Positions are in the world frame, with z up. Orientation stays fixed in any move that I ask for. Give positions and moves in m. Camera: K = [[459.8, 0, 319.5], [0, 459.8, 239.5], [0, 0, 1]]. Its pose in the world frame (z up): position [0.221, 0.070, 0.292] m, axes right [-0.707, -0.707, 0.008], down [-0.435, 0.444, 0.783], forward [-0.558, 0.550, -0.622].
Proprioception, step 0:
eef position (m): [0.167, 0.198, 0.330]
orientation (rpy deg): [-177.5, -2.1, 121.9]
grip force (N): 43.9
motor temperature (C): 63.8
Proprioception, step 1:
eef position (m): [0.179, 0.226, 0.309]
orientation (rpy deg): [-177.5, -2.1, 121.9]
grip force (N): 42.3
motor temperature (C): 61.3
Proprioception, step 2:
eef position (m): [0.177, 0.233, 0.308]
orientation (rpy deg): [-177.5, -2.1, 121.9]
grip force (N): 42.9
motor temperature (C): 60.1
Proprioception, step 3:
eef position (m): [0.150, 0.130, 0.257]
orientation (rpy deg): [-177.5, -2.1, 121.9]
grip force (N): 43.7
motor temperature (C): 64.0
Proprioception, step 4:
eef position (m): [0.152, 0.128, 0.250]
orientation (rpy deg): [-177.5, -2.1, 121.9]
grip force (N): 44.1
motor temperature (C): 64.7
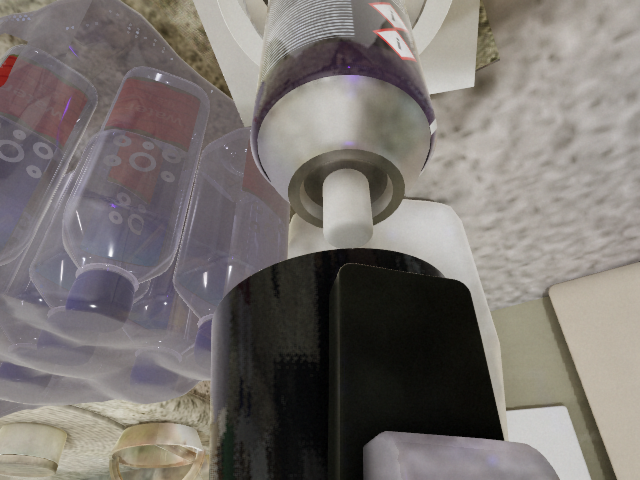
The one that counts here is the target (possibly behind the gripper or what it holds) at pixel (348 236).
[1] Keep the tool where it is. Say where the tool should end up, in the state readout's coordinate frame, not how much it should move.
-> [0.152, 0.128, 0.250]
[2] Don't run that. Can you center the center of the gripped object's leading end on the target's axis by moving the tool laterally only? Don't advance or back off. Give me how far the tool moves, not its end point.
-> [0.001, -0.006, 0.000]
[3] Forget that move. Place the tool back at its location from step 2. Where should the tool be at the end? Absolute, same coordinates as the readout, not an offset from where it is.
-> [0.177, 0.233, 0.308]
